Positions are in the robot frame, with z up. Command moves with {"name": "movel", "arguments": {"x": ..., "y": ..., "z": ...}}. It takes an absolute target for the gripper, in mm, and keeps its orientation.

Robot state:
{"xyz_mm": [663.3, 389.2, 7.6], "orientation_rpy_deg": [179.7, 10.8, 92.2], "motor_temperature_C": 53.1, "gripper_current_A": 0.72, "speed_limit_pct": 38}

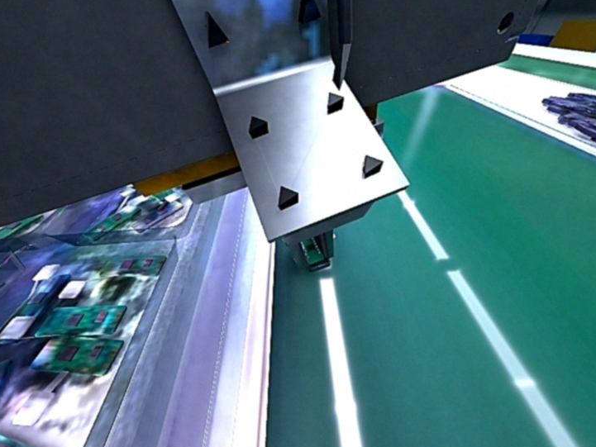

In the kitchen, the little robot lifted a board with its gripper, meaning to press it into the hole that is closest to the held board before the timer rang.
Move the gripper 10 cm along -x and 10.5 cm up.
{"name": "movel", "arguments": {"x": 563.3, "y": 389.2, "z": 112.6}}
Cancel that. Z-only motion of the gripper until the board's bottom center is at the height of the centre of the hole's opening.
{"name": "movel", "arguments": {"x": 663.3, "y": 389.2, "z": 1.8}}
